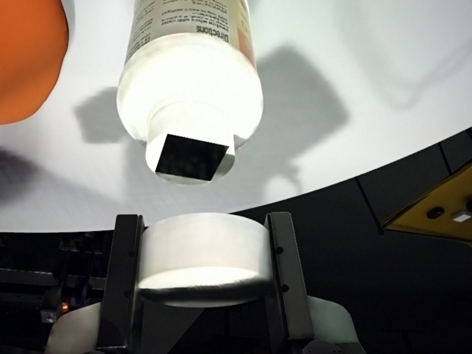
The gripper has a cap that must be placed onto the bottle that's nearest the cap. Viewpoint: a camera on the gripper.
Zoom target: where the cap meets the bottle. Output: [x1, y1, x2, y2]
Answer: [80, 70, 340, 330]
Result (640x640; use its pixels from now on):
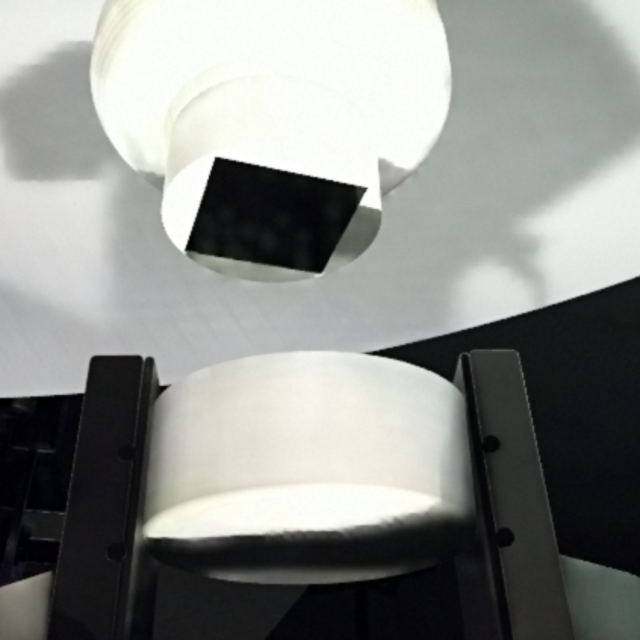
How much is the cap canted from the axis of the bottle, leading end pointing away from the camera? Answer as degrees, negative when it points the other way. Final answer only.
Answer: -4
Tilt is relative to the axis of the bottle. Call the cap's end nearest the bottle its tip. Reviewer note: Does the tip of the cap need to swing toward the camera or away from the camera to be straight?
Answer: The tip needs to swing 4° away from the camera.
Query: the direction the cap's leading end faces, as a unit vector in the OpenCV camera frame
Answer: [-0.04, -0.84, 0.53]
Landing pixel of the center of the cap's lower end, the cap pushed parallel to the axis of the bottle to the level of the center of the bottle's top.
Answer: (309, 236)
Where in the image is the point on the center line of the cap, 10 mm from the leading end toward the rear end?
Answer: (312, 500)
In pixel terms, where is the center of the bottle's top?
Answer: (273, 219)
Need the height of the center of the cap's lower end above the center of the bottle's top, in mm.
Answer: 30
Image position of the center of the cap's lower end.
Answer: (312, 421)
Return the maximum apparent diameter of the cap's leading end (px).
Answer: 314
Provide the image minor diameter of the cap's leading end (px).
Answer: 123
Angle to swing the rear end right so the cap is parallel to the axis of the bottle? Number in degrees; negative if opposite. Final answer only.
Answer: 1
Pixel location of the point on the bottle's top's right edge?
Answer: (382, 219)
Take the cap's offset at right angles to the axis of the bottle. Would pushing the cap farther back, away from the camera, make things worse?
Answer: Yes
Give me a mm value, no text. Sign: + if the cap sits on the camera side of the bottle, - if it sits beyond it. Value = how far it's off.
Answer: -4
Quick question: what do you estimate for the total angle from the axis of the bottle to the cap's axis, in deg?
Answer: 4
